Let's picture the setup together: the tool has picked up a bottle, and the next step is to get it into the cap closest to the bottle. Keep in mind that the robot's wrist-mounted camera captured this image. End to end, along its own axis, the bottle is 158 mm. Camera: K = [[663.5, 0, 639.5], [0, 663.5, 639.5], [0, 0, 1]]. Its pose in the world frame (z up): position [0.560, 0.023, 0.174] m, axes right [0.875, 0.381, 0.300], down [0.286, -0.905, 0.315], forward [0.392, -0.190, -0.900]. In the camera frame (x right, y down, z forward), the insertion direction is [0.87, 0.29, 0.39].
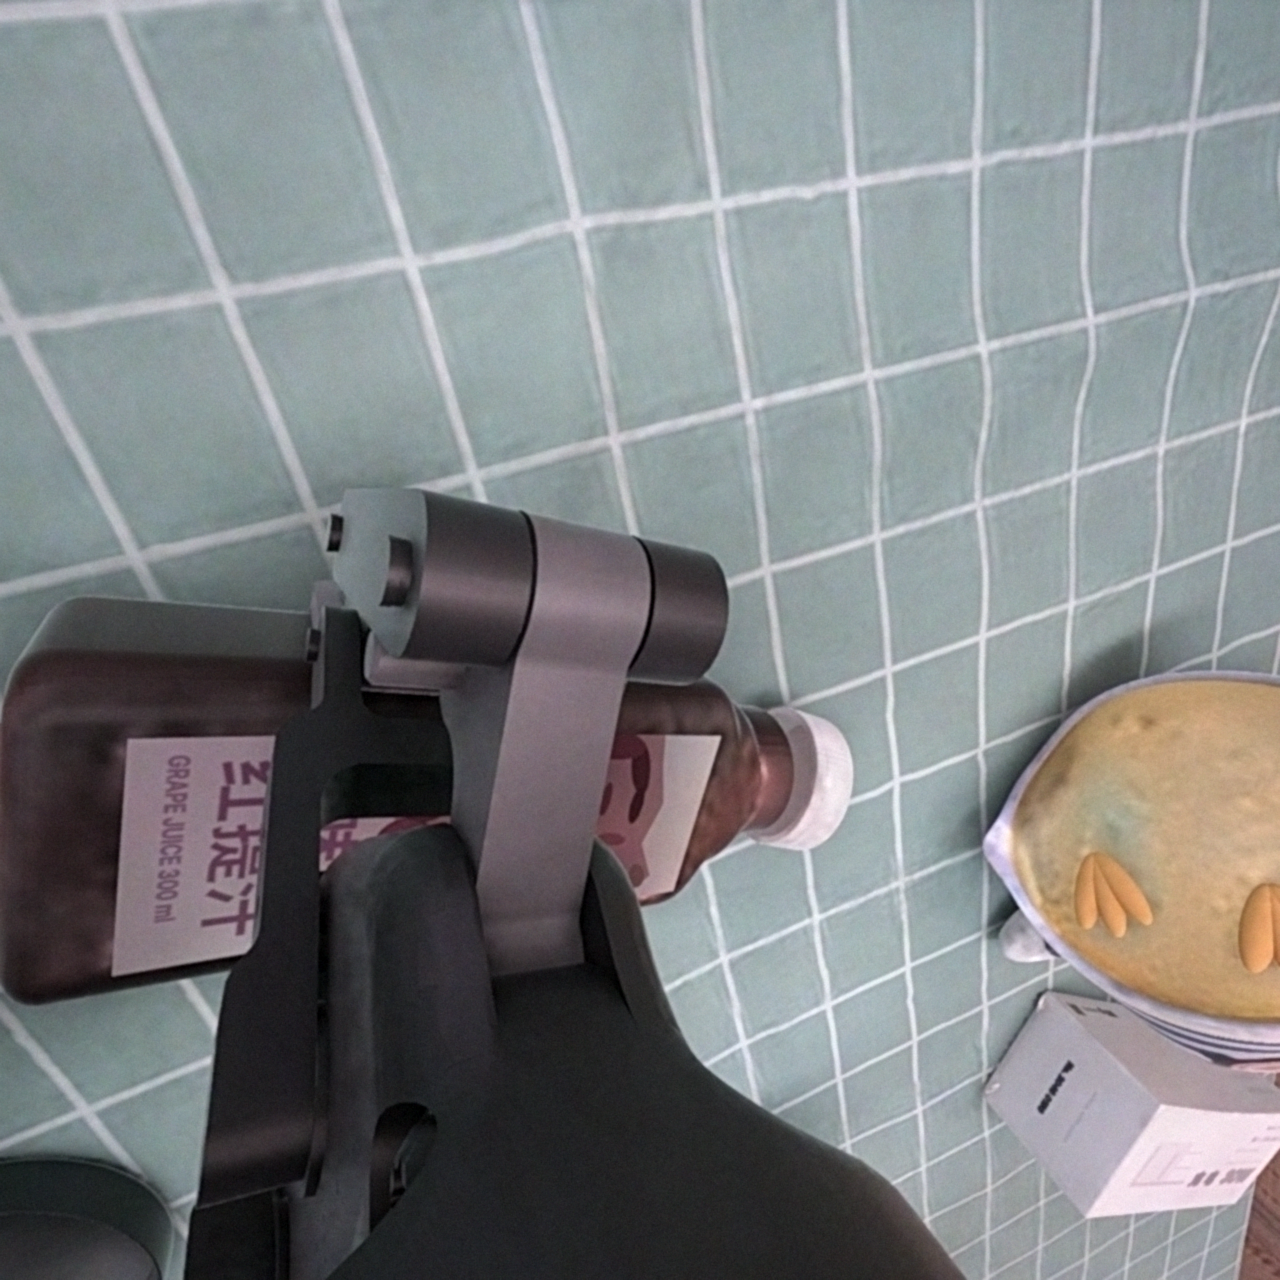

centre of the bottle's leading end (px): (748, 767)
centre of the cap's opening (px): (770, 773)
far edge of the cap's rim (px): (736, 764)
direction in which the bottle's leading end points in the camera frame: [0.83, 0.08, 0.56]
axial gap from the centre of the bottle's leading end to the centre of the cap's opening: 8.3 mm
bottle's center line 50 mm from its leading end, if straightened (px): (594, 727)
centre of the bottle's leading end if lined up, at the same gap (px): (748, 767)
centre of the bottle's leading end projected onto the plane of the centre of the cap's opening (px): (771, 773)

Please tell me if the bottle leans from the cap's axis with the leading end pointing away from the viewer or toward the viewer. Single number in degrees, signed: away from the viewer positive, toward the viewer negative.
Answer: 9.6

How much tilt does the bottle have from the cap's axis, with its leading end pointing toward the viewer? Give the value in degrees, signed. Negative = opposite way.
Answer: -9.6

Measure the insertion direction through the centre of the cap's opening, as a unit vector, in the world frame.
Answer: [1.00, 0.00, 0.00]

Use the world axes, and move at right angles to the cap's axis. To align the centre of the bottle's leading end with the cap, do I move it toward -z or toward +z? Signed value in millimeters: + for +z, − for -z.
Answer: -0.2

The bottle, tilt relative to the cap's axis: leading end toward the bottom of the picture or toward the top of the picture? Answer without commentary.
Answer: up
